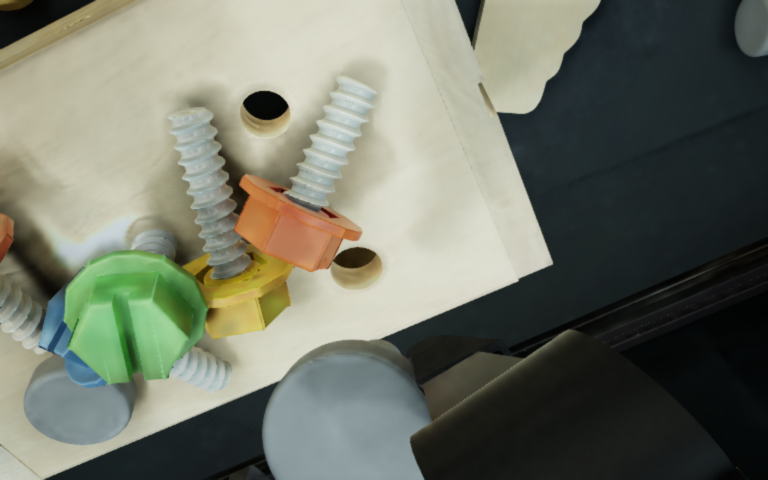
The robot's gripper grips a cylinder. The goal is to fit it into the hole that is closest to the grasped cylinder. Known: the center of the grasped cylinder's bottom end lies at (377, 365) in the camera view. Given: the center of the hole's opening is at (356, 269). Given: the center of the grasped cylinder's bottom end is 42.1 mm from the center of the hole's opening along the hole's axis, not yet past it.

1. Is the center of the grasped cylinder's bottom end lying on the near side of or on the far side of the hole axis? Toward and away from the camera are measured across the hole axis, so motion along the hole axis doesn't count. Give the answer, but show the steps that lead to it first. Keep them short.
Leading end at (377, 365), hole at (356, 269)
Gap along the axis ≈ 42.1 mm
Pushed straight in, it lands at (361, 270)
Its miss has a component of 2.1 px to the far side
Scale that way ≈ 2.63 px/mm
Offset = 2.1 / 2.63 = 0.8 mm
So: Far side
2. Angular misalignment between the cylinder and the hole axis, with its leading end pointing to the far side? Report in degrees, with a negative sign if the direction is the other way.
+31
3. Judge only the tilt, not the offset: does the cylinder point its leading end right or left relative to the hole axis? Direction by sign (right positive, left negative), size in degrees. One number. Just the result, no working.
+8
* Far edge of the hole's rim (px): (359, 289)
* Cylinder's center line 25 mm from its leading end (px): (366, 392)
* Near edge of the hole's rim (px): (353, 247)
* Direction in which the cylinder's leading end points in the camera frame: [0.09, -0.07, 0.99]
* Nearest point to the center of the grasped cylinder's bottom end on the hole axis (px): (371, 364)
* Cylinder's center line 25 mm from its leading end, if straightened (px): (390, 441)
